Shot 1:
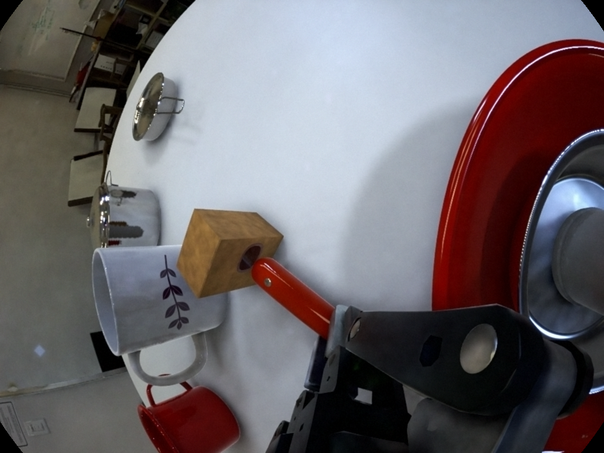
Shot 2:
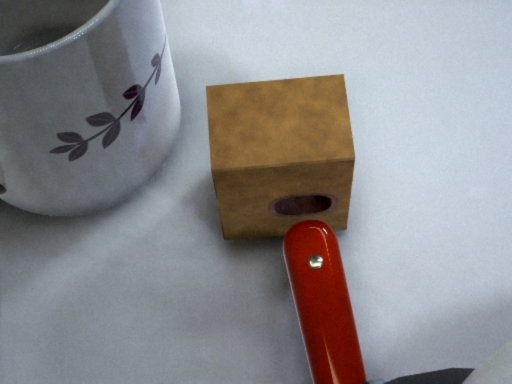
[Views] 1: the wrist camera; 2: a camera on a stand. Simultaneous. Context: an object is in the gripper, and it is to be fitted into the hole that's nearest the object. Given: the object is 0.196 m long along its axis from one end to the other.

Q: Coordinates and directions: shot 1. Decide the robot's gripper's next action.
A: Swing the object's rear end 4° left and 4° away from the camera, pivoting on its leading end. Then slide it straight in.
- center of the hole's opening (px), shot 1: [250, 258]
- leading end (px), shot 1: [256, 264]
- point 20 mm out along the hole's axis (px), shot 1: [271, 279]
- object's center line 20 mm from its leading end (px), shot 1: [279, 283]
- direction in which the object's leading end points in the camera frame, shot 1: [-0.74, -0.47, 0.49]
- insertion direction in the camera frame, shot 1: [-0.70, -0.55, 0.45]
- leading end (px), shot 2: [305, 222]
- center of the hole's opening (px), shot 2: [302, 205]
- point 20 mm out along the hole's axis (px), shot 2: [309, 262]
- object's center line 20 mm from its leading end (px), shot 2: [317, 279]
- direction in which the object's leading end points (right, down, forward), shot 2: [-0.17, -0.88, 0.45]
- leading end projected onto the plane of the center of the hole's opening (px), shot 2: [303, 205]
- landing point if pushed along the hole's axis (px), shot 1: [250, 258]
